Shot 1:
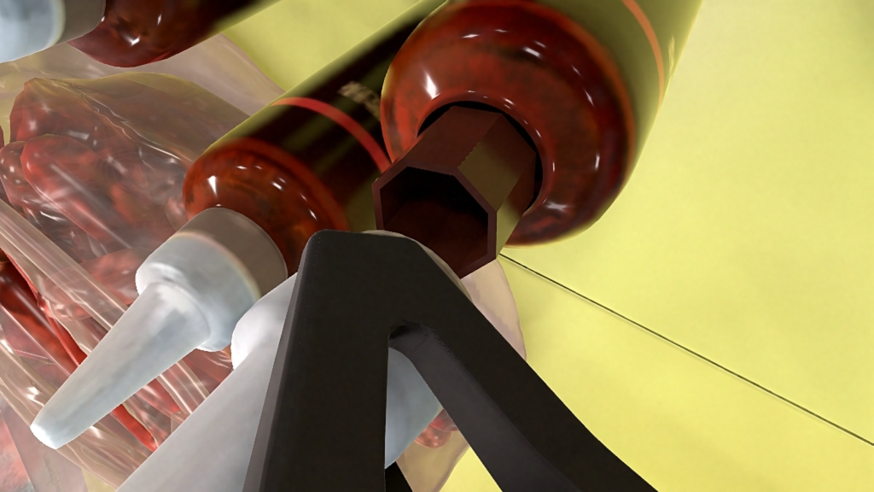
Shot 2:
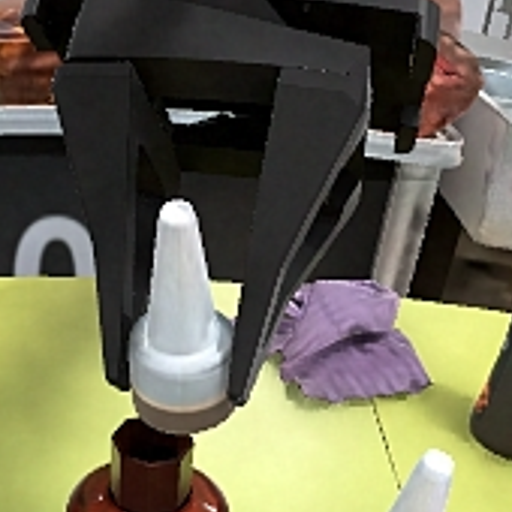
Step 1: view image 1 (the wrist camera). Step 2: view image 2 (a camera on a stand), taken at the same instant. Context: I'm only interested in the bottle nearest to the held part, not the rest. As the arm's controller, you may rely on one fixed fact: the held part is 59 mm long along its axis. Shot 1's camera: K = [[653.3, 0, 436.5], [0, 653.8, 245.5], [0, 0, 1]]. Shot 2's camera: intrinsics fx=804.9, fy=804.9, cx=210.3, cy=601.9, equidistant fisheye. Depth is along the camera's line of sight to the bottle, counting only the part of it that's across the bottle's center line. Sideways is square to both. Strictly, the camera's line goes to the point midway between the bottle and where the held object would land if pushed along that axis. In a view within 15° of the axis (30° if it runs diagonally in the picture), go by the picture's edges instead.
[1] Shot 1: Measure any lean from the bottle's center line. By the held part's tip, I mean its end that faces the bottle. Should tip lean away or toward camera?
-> toward
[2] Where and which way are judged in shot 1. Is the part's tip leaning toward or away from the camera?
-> It's leaning away from the camera.
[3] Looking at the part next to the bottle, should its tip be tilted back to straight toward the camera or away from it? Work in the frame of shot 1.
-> Its tip should be tilted back toward the camera.
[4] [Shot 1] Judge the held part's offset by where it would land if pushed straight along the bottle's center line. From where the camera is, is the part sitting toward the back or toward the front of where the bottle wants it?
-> back
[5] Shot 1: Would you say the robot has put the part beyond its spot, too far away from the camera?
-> Yes
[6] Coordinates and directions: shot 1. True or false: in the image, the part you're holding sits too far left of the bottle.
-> False
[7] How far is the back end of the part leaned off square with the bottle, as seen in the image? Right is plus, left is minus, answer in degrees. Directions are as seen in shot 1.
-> -9.6°
